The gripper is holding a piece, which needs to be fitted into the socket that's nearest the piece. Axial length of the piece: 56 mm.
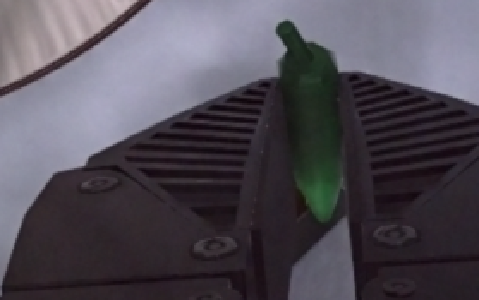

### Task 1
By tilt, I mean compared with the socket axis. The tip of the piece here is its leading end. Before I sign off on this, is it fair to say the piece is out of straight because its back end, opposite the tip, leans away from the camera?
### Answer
No
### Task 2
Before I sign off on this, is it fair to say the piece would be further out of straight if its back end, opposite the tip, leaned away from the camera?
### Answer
No
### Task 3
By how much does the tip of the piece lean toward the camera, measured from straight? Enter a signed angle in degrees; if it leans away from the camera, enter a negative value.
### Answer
-14°
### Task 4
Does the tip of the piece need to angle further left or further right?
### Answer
Further left
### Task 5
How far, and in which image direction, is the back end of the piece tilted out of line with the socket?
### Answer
2° to the left
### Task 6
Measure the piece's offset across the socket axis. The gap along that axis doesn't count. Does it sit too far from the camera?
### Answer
No.
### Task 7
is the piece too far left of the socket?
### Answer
no
